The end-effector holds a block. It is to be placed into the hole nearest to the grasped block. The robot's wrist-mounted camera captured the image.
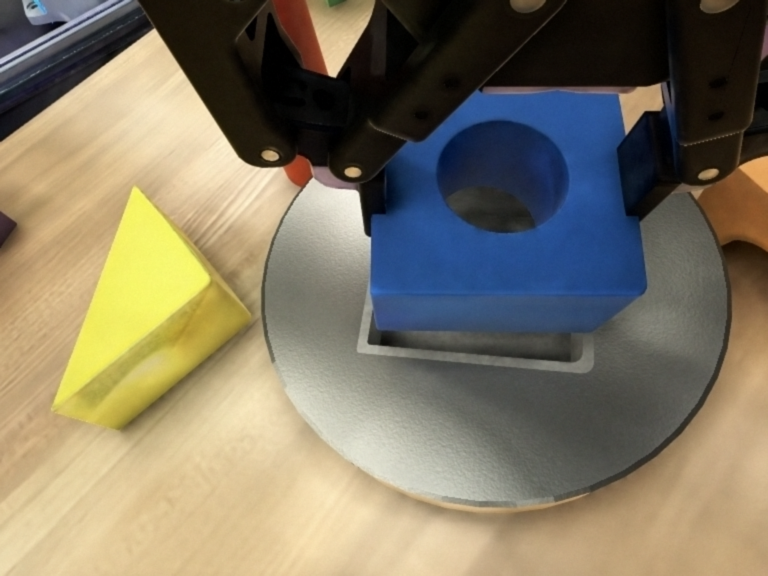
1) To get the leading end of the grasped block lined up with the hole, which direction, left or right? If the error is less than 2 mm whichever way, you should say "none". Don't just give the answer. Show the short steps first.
Bottom at [482, 231], hole at [477, 261]
Gap along the axis ≈ 15.3 mm
Pushed straight in, it lands at [481, 253]
Its miss has a component of 3.4 px right
Scale that way ≈ 2.6 px/mm
Offset = 3.4 / 2.6 = 1.3 mm
=> none
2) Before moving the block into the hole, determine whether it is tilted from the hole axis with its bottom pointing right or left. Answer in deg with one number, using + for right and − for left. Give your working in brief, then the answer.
Bottom at [482, 231]
30 mm back along its center line: [497, 188]
If it were straight, that would be at [484, 177]
The difference has a component of 12.8 px right
At about 3.29 px/mm, that's 12.8 / 3.29 = 3.9 mm
Its tail end leans asin(3.9 / 30) = 7° that way, so its bottom points left
=> -7
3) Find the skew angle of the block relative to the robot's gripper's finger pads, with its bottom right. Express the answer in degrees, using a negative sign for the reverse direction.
+1
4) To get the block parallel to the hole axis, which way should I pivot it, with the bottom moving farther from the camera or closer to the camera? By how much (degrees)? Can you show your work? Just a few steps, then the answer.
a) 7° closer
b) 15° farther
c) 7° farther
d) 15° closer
Bottom at [482, 231]
30 mm back along its center line: [497, 188]
If it were straight, that would be at [484, 177]
The difference has a component of 10.0 px closer to the camera
At about 2.55 px/mm, that's 10.0 / 2.55 = 3.9 mm
Its tail end leans asin(3.9 / 30) = 7° that way, so its bottom points farther from the camera
=> a
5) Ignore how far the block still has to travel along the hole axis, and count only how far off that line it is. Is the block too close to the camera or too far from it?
Too far
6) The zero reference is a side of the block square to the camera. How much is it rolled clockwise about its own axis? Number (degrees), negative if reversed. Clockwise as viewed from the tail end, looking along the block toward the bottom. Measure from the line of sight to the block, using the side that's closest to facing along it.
-20
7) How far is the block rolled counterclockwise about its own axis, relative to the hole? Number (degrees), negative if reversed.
+7
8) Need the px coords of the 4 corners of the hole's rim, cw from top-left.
[394, 181], [578, 185], [584, 363], [366, 344]
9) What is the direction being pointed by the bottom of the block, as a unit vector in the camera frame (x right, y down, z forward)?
[0.04, 0.33, 0.94]
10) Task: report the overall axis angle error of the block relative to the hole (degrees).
11°
